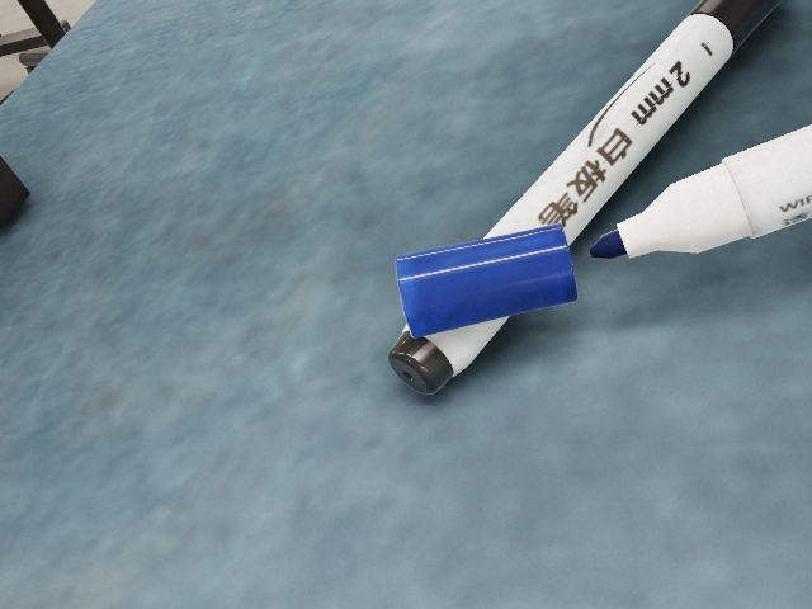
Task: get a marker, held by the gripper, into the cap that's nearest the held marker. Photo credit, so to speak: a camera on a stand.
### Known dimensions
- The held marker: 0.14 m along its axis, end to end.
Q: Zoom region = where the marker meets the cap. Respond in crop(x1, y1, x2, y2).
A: crop(490, 120, 770, 400)
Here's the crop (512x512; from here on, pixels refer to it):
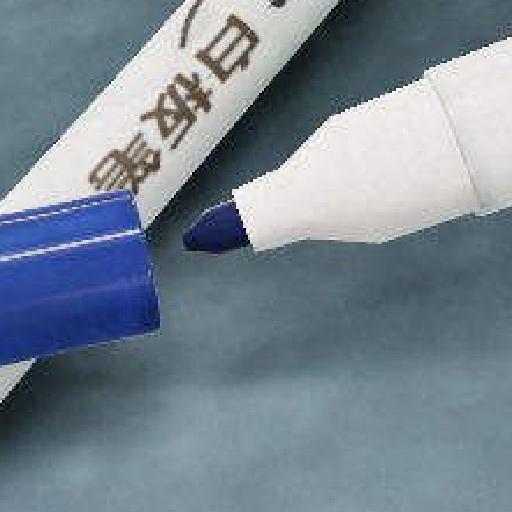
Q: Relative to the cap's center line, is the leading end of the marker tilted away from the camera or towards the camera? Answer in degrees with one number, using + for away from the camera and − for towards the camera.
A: 9
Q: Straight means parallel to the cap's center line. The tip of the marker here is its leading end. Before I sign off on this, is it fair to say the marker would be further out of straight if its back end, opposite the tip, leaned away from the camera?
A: No
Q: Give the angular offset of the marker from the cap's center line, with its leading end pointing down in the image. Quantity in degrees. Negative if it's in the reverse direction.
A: 8
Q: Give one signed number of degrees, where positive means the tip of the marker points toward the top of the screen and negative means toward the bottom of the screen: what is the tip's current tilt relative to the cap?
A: -8
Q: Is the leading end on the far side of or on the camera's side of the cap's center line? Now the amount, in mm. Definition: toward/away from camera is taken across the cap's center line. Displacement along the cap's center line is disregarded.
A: Unclear from this view: somewhere between 6.0 mm to the camera's side and 10.0 mm to the far side. I'd look again from closer, or from another side.
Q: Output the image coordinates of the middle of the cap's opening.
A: (145, 259)
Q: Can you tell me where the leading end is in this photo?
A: (184, 243)
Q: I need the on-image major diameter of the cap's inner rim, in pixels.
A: 132 px
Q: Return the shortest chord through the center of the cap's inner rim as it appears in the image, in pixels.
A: 9 px
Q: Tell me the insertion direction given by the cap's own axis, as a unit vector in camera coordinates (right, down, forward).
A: [-0.97, 0.21, 0.12]
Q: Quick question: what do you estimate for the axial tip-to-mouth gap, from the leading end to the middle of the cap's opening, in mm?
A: 4.0 mm
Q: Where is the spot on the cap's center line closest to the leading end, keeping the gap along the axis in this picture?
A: (184, 251)
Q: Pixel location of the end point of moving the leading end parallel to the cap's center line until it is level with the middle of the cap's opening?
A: (144, 252)
